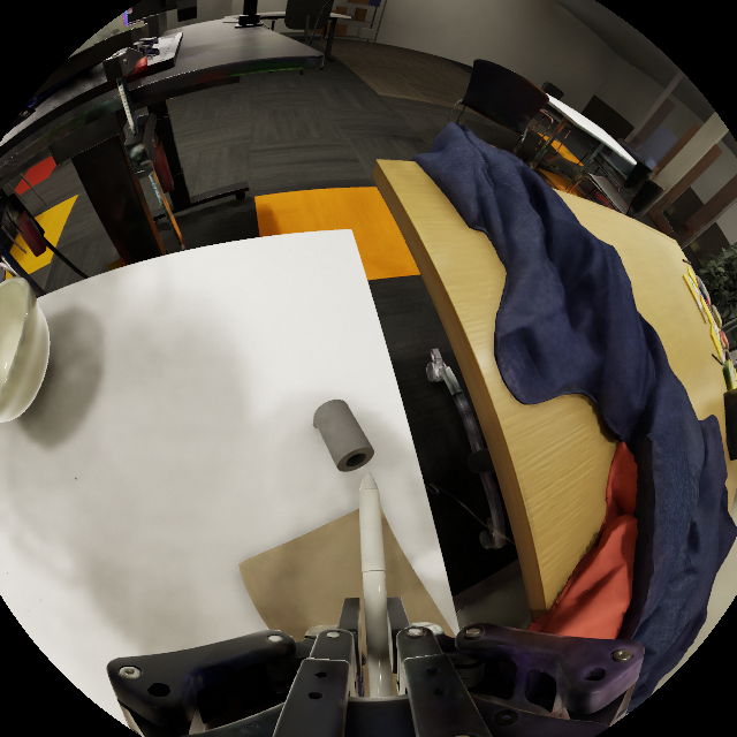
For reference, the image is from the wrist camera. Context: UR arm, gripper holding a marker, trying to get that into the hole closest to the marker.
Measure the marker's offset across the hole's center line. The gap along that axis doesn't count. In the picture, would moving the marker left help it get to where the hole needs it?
Yes
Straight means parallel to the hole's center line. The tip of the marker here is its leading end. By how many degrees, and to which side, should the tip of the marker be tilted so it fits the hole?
23.1° to the left
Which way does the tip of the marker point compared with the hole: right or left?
Right
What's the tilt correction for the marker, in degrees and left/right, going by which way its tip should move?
23.1° left
